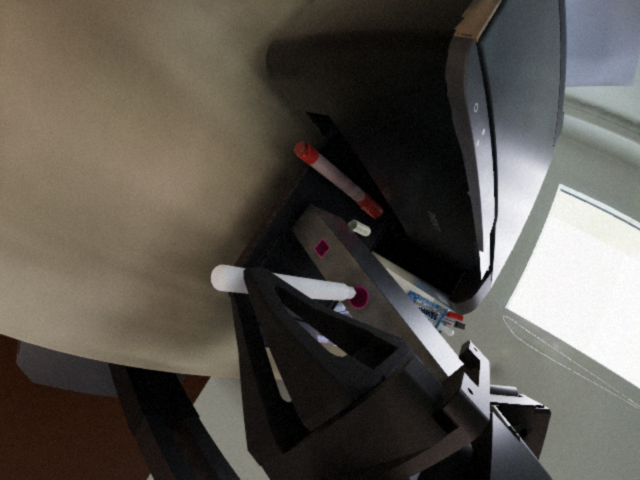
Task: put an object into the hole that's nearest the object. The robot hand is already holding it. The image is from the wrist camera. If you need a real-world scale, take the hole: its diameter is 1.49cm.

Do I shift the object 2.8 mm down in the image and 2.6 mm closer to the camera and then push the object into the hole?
Yes. It's already straight, so go ahead.
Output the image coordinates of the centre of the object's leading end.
(355, 293)
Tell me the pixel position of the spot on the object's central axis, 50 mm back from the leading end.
(312, 288)
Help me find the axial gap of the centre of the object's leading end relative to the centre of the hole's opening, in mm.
0.9 mm
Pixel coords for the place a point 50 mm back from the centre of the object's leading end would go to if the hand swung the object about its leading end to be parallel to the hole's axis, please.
(311, 288)
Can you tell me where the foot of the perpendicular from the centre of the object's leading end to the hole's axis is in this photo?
(357, 297)
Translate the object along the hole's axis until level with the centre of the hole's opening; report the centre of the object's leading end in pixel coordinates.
(355, 293)
